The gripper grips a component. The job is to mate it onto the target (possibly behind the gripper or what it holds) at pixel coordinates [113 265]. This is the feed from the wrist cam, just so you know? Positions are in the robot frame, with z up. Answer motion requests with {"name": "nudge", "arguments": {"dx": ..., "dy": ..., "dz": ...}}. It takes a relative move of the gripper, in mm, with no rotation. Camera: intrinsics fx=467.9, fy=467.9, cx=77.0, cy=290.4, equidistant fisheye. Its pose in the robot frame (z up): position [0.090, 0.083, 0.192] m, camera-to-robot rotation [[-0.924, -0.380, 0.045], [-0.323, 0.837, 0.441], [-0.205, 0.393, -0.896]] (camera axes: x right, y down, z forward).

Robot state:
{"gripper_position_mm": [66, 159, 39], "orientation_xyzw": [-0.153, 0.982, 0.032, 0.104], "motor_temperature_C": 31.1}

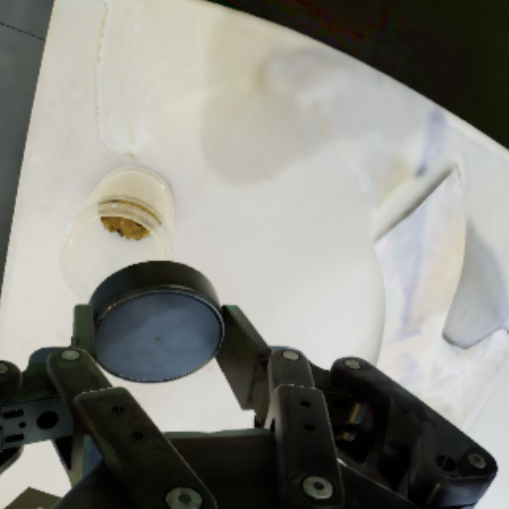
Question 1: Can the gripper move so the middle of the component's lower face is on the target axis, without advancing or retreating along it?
{"name": "nudge", "arguments": {"dx": 21, "dy": -7, "dz": 0}}

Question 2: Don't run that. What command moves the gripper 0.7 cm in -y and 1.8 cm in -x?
{"name": "nudge", "arguments": {"dx": -18, "dy": -7, "dz": 0}}

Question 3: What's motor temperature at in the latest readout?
31.1 C
